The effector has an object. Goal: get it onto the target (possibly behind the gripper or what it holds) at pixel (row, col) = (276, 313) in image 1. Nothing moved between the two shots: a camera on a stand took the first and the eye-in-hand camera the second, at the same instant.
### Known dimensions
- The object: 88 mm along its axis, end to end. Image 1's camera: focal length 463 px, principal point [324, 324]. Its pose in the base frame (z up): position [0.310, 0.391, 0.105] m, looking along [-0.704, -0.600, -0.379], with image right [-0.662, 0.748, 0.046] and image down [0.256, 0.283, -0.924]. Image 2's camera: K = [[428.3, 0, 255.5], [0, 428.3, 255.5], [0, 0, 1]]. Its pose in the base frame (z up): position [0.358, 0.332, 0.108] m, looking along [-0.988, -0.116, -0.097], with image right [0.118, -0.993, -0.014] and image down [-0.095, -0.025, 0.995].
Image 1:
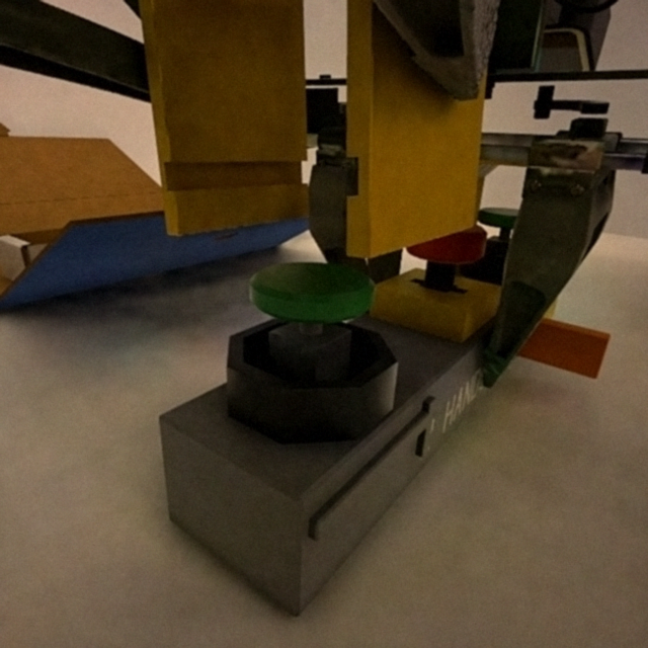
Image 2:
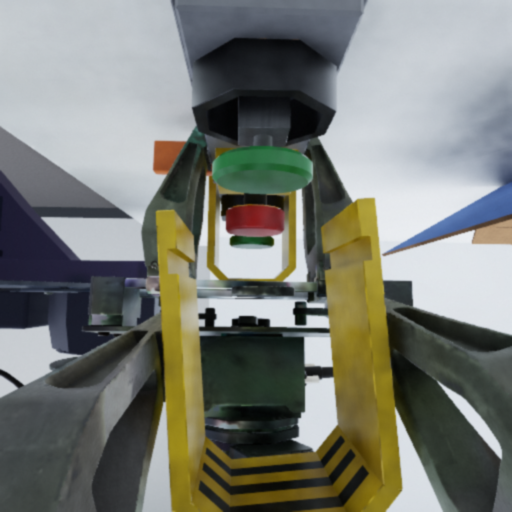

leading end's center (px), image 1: [322, 230]
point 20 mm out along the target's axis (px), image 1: [316, 196]
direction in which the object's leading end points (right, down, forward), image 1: [0.02, 0.95, 0.32]
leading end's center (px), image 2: [261, 219]
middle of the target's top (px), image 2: [262, 183]
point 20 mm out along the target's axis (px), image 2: [261, 245]
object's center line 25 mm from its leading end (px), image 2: [267, 297]
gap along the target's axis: 11.3 mm
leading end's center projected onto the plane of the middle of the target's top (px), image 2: [261, 185]
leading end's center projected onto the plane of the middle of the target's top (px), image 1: [320, 274]
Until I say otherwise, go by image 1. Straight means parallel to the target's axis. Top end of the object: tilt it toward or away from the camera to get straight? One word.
toward
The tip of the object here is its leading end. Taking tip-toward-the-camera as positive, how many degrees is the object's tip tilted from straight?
3 degrees
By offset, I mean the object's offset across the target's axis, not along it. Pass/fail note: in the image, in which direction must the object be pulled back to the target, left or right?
Left
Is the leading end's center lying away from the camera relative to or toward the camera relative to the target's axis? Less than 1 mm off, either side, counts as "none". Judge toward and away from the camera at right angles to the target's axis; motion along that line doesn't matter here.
away
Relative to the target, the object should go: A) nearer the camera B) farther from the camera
A
